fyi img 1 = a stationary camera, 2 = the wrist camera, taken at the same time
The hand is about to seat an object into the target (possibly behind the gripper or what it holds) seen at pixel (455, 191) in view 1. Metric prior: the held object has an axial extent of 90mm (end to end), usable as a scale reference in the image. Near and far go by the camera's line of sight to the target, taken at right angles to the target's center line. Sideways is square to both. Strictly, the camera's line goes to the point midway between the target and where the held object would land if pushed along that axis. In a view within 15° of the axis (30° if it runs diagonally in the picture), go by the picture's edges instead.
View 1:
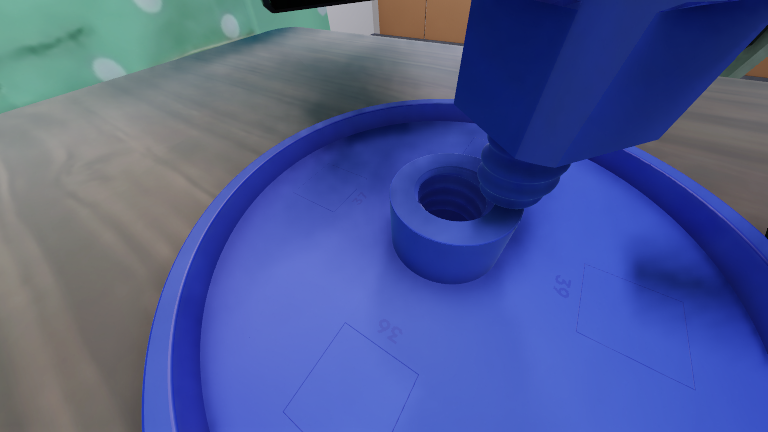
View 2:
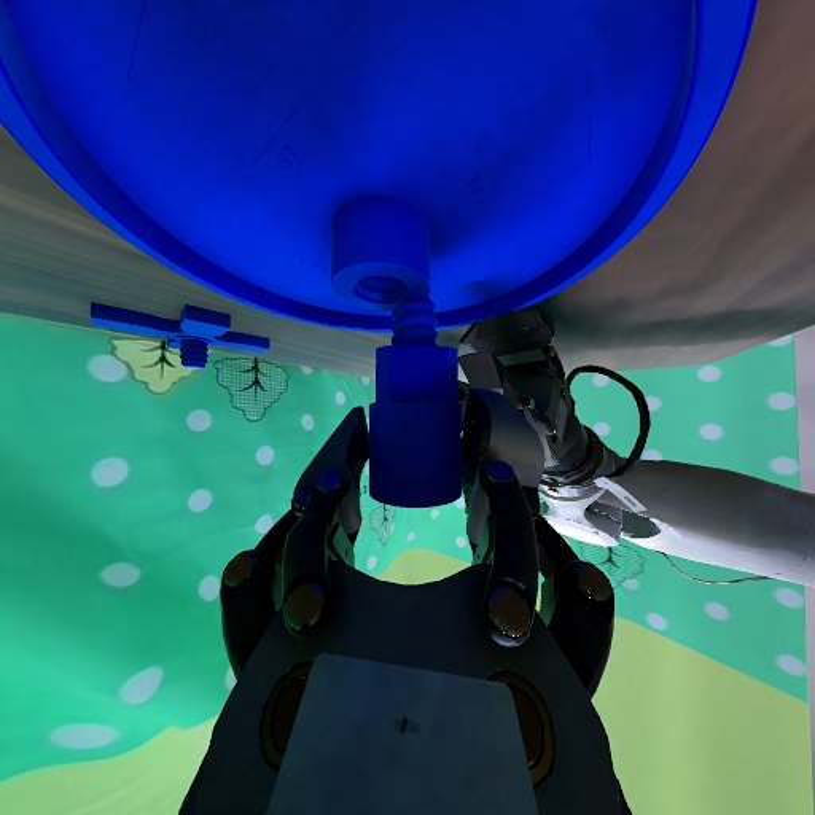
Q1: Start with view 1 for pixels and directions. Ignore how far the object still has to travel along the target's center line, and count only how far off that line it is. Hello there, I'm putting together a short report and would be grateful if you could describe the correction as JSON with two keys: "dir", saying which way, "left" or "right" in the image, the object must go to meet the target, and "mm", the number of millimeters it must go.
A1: {"dir": "left", "mm": 15}
